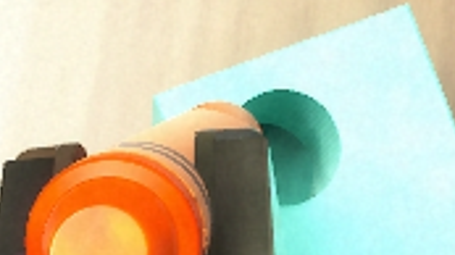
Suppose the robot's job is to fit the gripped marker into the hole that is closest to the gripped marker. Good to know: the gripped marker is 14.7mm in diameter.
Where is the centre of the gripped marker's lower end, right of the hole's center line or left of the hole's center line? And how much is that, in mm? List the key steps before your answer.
Leading end at [219, 146], hole at [282, 147]
Gap along the axis ≈ 4.4 mm
Pushed straight in, it lands at [217, 149]
Its miss has a component of 65.2 px left
Scale that way ≈ 6.15 px/mm
Offset = 65.2 / 6.15 = 10.6 mm
Answer: left, 10.6 mm

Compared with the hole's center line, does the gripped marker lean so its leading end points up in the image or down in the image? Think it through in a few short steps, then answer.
Leading end at [219, 146]
50 mm back along its center line: [186, 175]
If it were straight, that would be at [242, 91]
The difference has a component of 83.2 px down in the image
At about 8.05 px/mm, that's 83.2 / 8.05 = 10.3 mm
Its top leans asin(10.3 / 50) = 12° that way, so its leading end points up in the image
Answer: up

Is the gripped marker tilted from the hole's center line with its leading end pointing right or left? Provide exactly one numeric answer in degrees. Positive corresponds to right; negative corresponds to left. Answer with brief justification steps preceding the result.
Leading end at [219, 146]
50 mm back along its center line: [186, 175]
If it were straight, that would be at [242, 91]
The difference has a component of 55.1 px left
At about 8.12 px/mm, that's 55.1 / 8.12 = 6.8 mm
Its top leans asin(6.8 / 50) = 8° that way, so its leading end points right
Answer: 8

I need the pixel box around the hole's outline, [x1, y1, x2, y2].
[224, 89, 340, 205]

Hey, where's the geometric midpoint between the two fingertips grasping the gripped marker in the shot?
[153, 199]

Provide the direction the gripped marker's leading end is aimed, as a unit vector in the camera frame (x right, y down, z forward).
[0.05, -0.12, 0.99]

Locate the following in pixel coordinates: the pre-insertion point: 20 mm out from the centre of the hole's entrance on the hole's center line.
[296, 129]

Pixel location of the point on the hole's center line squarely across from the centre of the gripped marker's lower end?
[285, 143]
